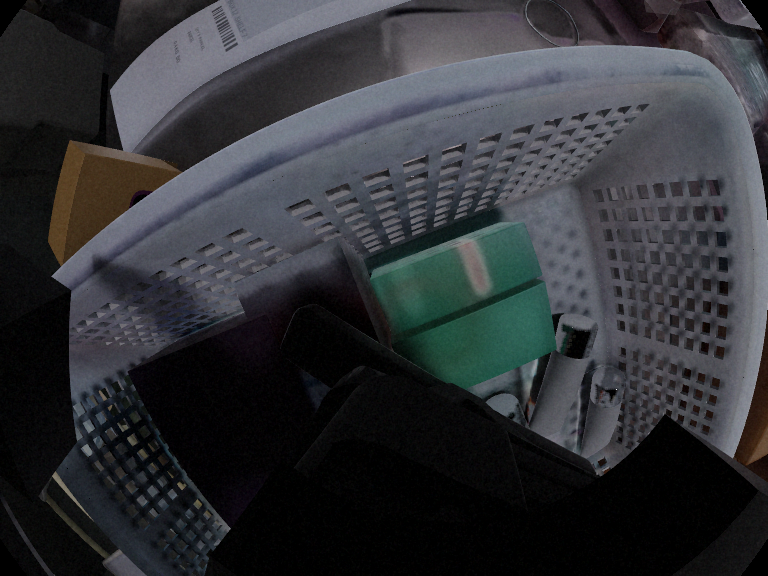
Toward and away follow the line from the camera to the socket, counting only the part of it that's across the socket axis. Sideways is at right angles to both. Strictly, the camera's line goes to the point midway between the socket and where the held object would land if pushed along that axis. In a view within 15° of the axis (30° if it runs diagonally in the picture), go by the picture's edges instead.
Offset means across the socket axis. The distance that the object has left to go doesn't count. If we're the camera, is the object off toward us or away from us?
away from us

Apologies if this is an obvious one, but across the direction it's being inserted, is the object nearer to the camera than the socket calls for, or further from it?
further
